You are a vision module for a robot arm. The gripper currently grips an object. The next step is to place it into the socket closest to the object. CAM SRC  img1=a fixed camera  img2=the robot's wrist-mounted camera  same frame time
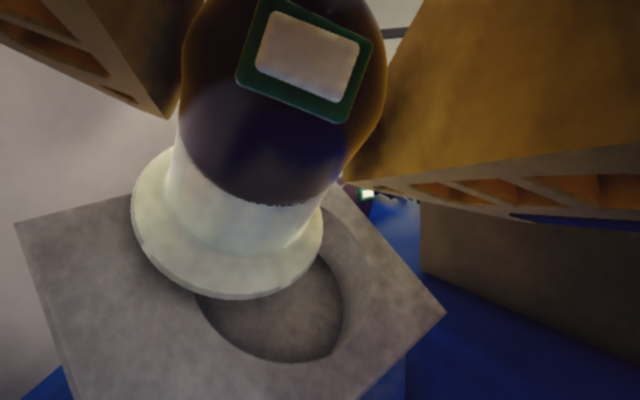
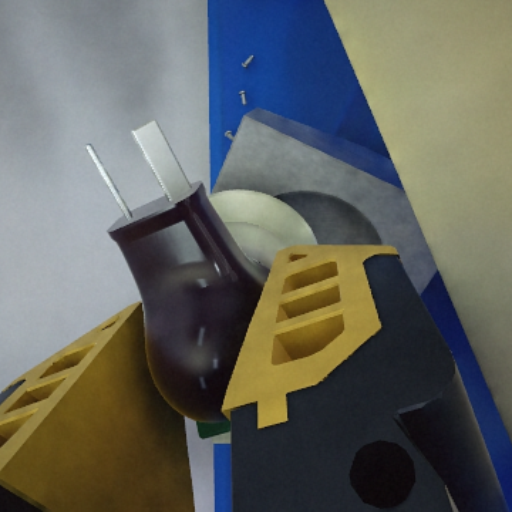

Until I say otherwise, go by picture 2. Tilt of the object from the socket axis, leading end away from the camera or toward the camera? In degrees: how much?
toward, 1 deg
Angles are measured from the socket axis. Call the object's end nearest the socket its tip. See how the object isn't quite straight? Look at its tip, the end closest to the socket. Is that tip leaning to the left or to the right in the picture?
Left
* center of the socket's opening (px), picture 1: (288, 263)
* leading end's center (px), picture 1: (236, 210)
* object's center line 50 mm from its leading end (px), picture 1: (303, 43)
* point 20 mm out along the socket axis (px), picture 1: (312, 220)
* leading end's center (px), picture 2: (242, 263)
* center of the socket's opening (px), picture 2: (304, 266)
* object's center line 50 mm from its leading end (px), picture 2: (215, 366)
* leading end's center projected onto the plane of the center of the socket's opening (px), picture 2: (245, 257)
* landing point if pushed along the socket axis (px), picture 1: (233, 220)
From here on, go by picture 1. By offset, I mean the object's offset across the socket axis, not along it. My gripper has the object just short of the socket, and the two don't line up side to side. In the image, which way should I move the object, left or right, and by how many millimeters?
Right, 18.1 mm
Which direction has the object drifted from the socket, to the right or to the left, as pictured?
It has drifted to the left.
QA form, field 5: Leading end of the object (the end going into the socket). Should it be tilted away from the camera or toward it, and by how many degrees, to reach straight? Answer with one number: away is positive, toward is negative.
-4°
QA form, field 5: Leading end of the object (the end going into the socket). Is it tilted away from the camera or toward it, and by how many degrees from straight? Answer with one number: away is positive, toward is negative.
4°
